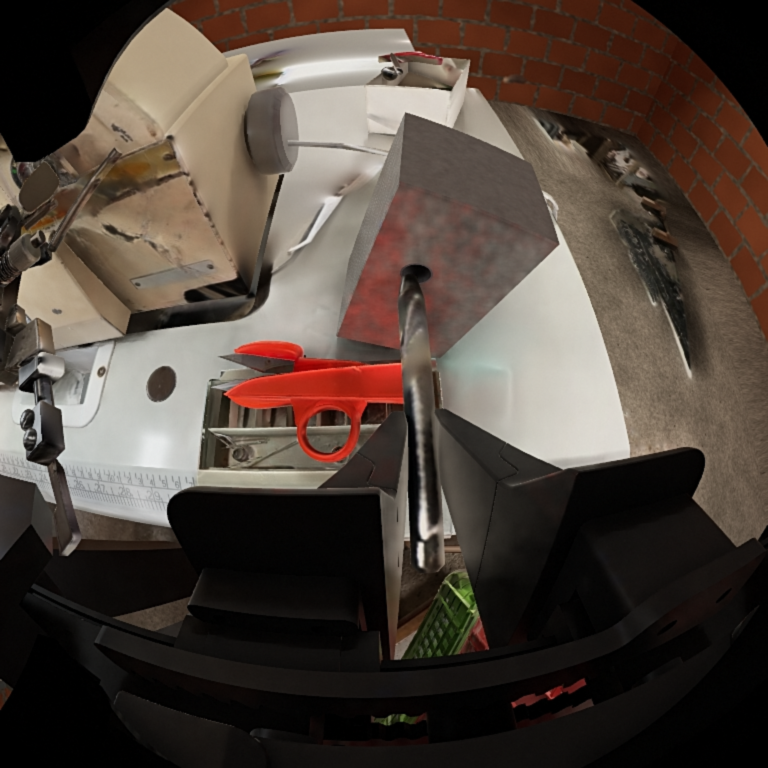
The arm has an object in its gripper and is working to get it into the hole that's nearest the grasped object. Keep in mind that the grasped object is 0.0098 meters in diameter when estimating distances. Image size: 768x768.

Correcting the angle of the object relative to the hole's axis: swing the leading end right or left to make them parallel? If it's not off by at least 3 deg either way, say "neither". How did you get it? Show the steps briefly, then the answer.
Leading end at [409, 279]
50 mm back along its center line: [419, 406]
If it were straight, that would be at [402, 405]
The difference has a component of 17.2 px right
At about 3.19 px/mm, that's 17.2 / 3.19 = 5.4 mm
Its rear end leans asin(5.4 / 50) = 6° that way, so its leading end points left
Answer: right
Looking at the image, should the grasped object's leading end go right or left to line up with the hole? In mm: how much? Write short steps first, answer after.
Leading end at [409, 279], hole at [416, 274]
Gap along the axis ≈ 2.3 mm
Pushed straight in, it lands at [409, 274]
Its miss has a component of 7.2 px left
Scale that way ≈ 2.63 px/mm
Offset = 7.2 / 2.63 = 2.7 mm
Answer: 2.7 mm right
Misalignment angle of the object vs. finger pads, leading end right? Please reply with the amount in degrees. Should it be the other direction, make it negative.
1
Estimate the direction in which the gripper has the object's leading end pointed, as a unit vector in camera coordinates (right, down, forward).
[-0.03, -0.93, 0.36]
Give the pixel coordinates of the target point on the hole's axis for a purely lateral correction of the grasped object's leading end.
[416, 278]
